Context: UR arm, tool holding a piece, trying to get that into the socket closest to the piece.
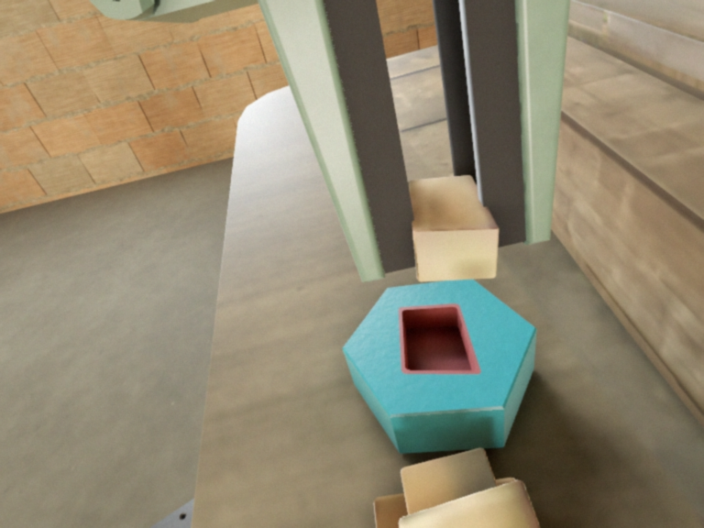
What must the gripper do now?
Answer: Shift the piece 5.4 mm left and 2.3 mm to the far side. Then slide it straight in.
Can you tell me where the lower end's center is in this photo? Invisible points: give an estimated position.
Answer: (450, 251)
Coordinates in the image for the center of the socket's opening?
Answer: (435, 337)
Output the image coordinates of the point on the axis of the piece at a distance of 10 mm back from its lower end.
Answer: (446, 211)
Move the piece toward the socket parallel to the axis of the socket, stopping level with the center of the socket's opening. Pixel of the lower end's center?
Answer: (458, 342)
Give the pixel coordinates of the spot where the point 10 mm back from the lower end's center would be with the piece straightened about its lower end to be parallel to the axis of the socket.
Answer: (446, 211)
